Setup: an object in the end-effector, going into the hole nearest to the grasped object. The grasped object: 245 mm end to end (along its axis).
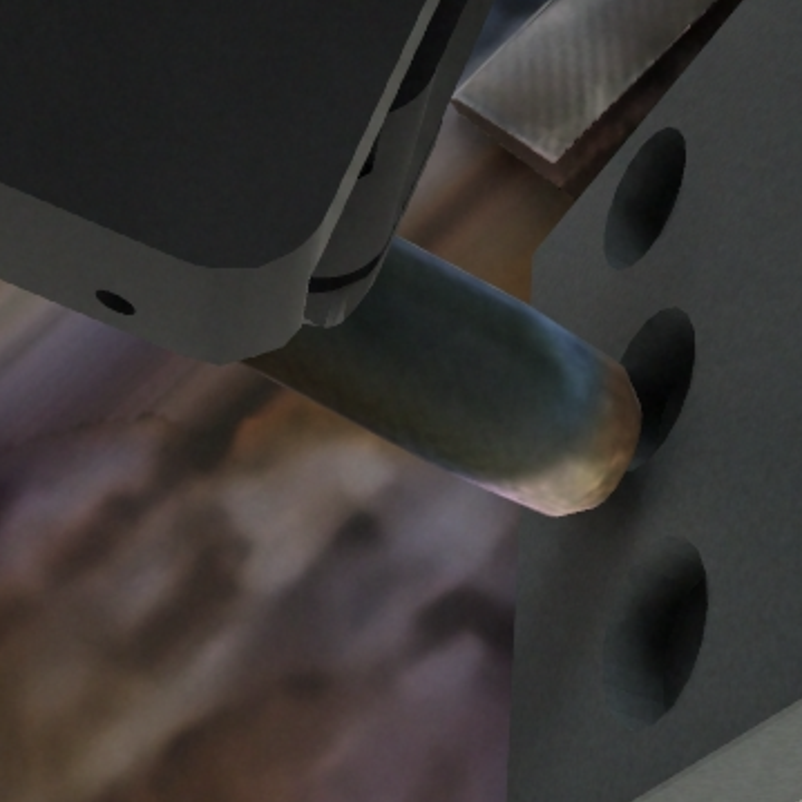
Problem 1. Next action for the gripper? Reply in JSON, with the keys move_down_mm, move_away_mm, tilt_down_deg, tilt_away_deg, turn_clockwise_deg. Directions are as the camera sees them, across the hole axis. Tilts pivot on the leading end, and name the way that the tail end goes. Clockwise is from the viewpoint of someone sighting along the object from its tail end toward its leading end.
{"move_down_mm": -11.1, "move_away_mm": 5.3, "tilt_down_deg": 4, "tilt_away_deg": -5, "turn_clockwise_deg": 0}
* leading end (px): (610, 453)
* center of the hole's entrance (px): (647, 388)
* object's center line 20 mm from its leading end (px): (495, 392)
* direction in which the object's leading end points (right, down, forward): [0.85, 0.41, 0.33]
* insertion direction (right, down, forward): [0.85, 0.33, 0.40]
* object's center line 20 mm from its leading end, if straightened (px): (495, 403)
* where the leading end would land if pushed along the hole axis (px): (630, 461)
